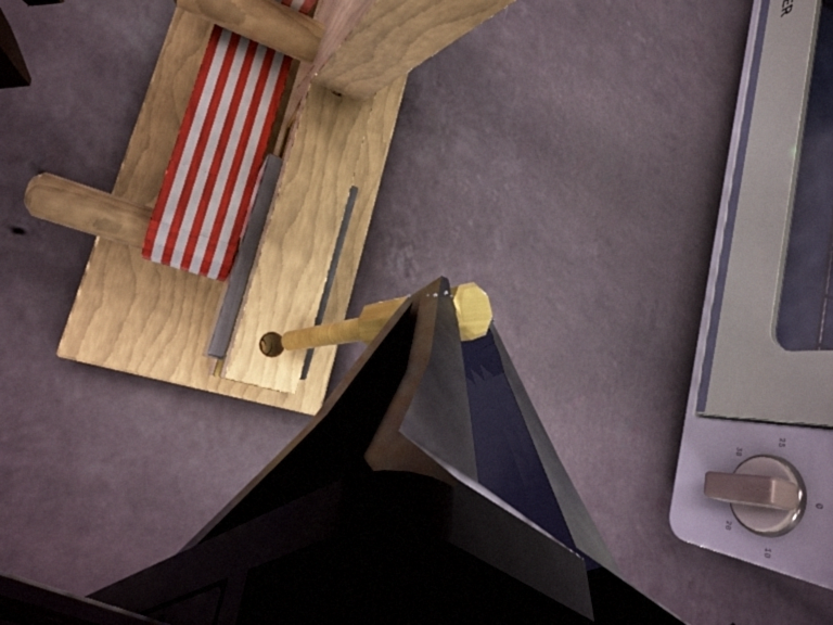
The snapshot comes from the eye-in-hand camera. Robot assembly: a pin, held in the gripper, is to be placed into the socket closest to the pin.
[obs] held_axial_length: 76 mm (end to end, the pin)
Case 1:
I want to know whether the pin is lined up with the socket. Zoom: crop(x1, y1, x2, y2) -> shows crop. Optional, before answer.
crop(240, 280, 360, 400)
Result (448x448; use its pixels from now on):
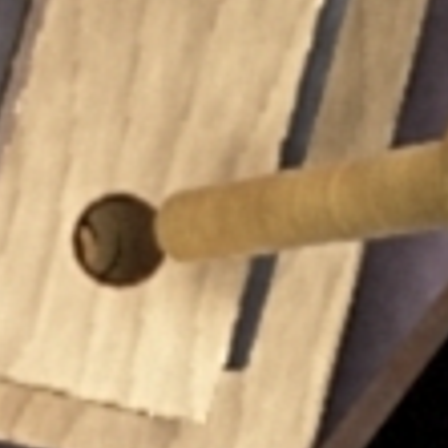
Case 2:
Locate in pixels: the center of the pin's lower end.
(179, 228)
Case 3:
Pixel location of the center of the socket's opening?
(121, 240)
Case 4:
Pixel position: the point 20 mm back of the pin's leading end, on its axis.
(318, 205)
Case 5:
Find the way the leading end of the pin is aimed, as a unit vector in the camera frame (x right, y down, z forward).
[-0.67, 0.12, 0.73]
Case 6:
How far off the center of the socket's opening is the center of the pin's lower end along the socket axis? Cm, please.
Unclear when looking along the axis: probably 0.00 to 1.30 cm. A look from the side would settle it.
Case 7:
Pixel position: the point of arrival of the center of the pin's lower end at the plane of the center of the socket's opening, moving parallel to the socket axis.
(169, 230)
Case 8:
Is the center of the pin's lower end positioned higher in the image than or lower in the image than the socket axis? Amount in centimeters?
0.09 cm higher
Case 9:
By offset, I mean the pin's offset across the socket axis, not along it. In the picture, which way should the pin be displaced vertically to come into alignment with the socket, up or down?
Down
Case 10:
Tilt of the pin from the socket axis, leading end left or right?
left
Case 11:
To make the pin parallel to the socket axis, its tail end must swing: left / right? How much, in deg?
19° left
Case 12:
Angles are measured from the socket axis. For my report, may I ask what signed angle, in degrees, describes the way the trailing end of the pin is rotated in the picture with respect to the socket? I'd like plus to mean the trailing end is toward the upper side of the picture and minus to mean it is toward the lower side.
+3°
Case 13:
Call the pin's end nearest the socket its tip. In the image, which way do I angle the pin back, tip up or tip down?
Tip up
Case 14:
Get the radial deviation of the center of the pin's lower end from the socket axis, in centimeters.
0.40
